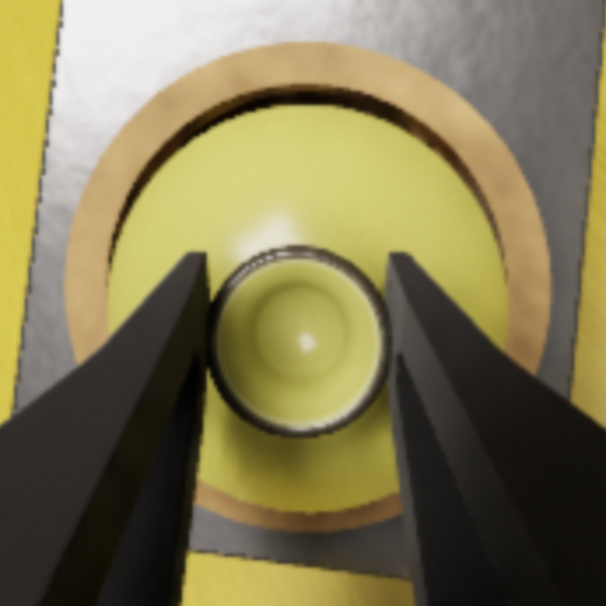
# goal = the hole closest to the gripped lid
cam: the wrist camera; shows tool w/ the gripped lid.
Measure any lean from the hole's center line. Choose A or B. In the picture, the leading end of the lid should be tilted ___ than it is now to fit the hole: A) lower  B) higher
B
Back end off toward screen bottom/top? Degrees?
Toward screen top, 2°
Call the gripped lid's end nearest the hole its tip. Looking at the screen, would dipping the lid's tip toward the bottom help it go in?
No
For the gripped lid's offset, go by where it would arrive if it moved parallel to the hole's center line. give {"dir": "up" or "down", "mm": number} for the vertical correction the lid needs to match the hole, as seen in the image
{"dir": "up", "mm": 3}
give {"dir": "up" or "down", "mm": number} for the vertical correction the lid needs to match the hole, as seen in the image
{"dir": "up", "mm": 3}
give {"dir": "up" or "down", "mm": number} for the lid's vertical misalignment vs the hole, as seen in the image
{"dir": "down", "mm": 3}
